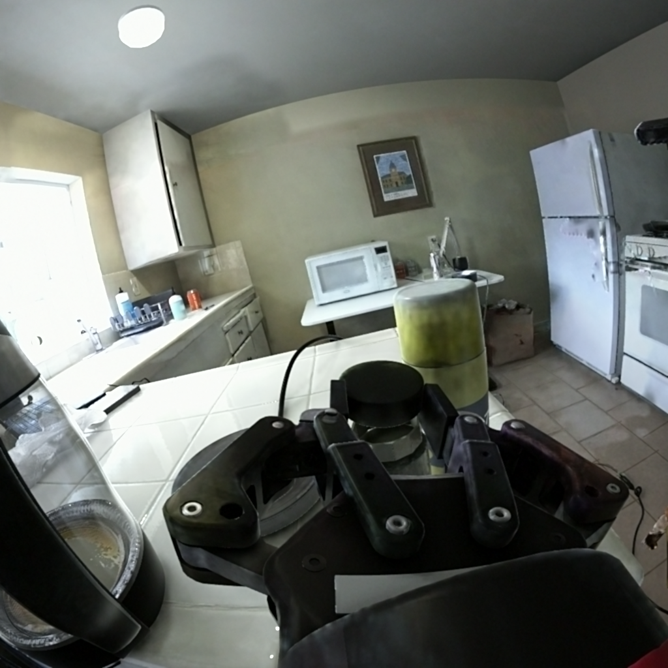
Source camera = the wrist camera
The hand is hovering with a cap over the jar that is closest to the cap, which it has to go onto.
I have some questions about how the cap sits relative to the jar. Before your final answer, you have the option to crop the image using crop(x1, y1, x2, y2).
crop(330, 340, 460, 470)
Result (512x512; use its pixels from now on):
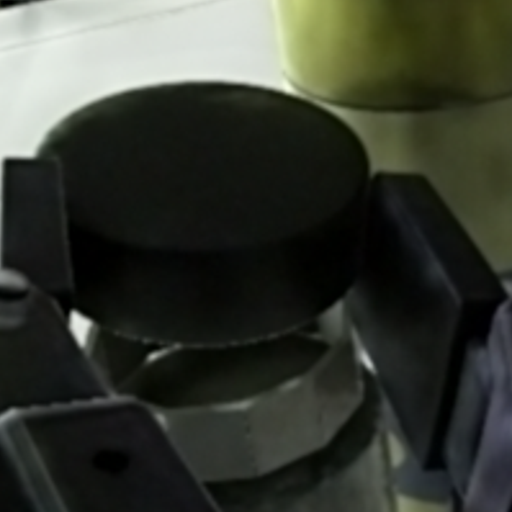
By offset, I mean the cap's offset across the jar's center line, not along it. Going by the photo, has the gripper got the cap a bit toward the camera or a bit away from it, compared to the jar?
A bit away from the camera, 2.3 mm.
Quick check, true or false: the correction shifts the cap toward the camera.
True
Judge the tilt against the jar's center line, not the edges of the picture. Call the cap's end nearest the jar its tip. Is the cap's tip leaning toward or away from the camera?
It's leaning away from the camera.
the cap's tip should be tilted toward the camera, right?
yes
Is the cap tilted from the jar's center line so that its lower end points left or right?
Left
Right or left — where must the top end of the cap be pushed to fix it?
It must be pushed to the left.
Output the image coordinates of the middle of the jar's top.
(217, 330)
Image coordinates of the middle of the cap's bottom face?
(200, 247)
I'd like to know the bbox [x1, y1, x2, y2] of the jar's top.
[80, 259, 352, 415]
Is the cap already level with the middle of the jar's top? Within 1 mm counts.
No
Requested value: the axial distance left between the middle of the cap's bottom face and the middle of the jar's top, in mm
12.1 mm
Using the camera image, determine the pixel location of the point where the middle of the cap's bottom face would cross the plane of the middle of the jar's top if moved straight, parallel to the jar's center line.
(215, 322)
